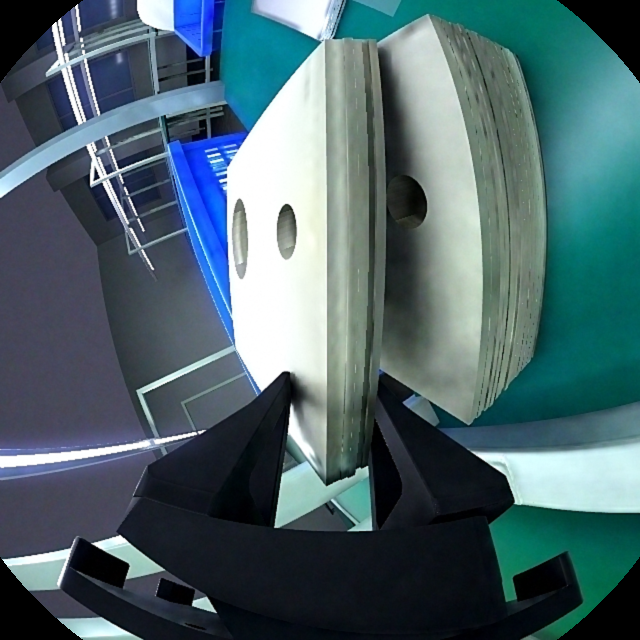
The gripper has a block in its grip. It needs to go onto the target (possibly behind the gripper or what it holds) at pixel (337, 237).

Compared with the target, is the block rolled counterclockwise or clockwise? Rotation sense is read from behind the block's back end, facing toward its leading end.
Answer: counterclockwise
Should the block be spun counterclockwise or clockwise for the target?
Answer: Clockwise
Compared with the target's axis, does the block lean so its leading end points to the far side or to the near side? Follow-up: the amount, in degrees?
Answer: 2° to the far side
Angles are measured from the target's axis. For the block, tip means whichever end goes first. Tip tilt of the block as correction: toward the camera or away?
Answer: As correction, the tip should be tilted 2° toward the camera.
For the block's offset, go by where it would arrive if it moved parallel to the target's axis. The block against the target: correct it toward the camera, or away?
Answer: toward the camera
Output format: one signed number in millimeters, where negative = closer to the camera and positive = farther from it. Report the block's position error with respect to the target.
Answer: 18
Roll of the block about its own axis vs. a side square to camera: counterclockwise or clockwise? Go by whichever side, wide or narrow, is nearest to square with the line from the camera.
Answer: clockwise
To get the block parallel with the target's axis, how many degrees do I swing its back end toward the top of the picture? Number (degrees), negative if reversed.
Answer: -16
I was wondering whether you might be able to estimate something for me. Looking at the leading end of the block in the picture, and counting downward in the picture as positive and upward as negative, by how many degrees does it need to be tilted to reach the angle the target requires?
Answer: -16°
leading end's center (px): (283, 252)
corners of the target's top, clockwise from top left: (256, 143), (428, 12), (469, 426), (305, 321)
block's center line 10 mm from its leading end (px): (266, 253)
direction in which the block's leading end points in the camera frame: [0.89, -0.13, 0.44]
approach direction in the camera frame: [0.85, -0.40, 0.36]
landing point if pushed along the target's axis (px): (322, 239)
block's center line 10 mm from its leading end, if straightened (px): (267, 258)
